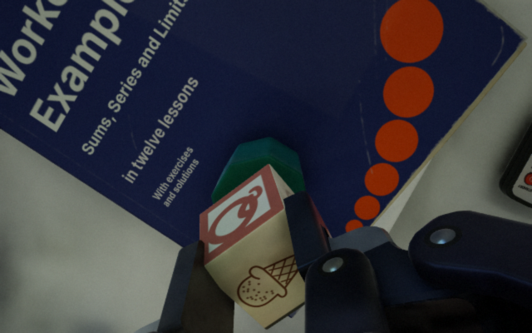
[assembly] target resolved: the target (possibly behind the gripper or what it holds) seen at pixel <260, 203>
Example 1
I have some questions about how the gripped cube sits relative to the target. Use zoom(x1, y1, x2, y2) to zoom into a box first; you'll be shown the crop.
zoom(160, 70, 370, 280)
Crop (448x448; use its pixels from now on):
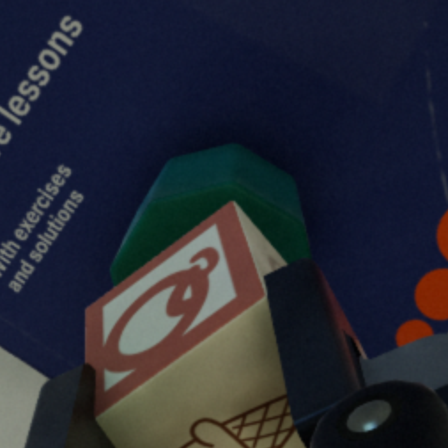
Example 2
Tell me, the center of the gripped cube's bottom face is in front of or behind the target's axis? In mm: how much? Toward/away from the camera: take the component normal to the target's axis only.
in front, 4.4 mm
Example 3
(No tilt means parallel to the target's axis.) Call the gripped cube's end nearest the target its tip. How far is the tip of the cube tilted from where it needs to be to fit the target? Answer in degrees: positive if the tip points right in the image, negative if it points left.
-10°
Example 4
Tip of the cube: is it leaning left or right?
Left.
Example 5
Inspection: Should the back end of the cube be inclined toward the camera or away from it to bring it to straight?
The back end should be inclined 10° toward the camera.
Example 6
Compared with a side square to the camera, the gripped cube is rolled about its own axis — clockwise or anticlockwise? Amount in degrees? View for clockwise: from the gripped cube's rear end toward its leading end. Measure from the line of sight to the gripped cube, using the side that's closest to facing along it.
anticlockwise, 25 deg
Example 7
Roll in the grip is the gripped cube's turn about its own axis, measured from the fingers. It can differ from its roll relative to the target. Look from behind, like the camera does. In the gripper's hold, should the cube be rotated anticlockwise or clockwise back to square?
It should be rotated clockwise by 11 degrees.
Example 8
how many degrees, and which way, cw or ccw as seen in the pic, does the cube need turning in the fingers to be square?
11° cw
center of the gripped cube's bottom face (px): [217, 319]
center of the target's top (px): [214, 286]
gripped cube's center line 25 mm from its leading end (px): [241, 418]
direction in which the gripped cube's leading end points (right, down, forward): [-0.14, -0.42, 0.90]
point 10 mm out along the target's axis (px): [212, 304]
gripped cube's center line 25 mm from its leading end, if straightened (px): [212, 390]
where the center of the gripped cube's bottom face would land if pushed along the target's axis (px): [221, 264]
